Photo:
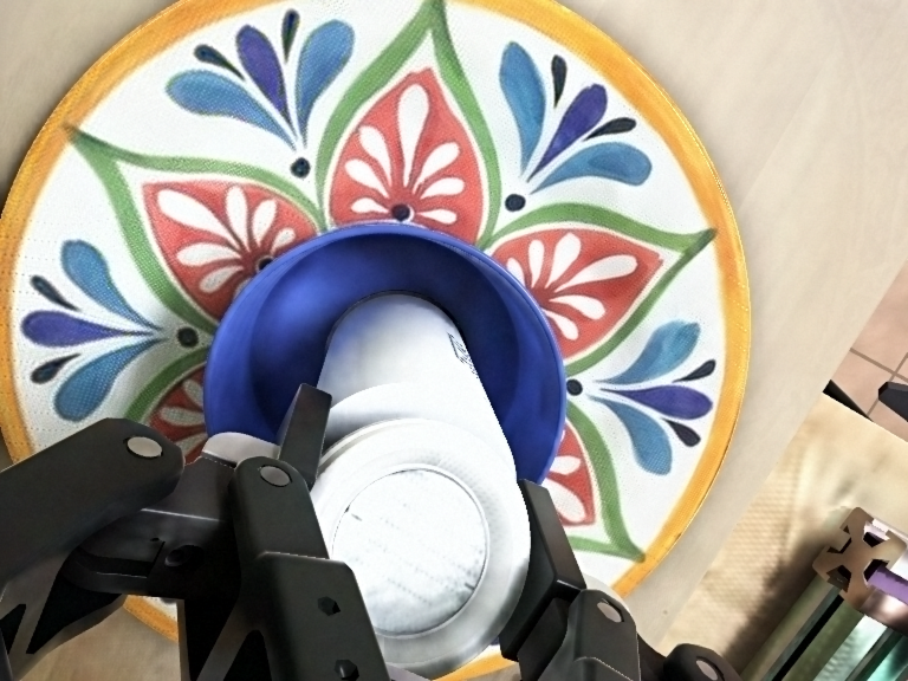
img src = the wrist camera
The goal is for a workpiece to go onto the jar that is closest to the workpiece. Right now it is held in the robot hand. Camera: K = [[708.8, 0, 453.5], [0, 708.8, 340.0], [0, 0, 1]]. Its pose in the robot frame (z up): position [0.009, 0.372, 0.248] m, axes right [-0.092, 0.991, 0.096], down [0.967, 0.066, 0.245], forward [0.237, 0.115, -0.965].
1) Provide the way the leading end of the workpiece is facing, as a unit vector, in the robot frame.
[0.32, -0.20, -0.93]

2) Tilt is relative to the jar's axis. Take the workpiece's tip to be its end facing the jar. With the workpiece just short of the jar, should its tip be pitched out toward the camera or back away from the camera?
Out toward the camera

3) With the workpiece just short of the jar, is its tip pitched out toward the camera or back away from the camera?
Back away from the camera

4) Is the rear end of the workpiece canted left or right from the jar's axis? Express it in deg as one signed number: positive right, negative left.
14.0

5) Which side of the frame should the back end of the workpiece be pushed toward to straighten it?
Left

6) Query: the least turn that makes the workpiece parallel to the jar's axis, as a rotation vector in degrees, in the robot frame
[12, 19, 0]

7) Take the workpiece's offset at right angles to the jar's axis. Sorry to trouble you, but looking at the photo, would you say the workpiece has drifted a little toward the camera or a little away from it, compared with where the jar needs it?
away

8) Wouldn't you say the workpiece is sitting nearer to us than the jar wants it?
No

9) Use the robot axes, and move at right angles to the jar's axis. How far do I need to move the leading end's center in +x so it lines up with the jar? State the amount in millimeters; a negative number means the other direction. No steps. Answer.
-4

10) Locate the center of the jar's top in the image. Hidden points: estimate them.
(404, 491)

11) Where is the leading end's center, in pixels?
(408, 547)

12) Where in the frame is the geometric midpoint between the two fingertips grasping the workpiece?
(409, 467)

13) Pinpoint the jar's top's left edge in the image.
(287, 501)

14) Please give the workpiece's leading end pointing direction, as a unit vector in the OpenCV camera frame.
[-0.32, 0.06, 0.95]

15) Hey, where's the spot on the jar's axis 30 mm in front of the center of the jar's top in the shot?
(409, 569)

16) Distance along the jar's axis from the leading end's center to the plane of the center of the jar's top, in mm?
17 mm

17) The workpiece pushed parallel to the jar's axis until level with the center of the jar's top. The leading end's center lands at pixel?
(405, 507)
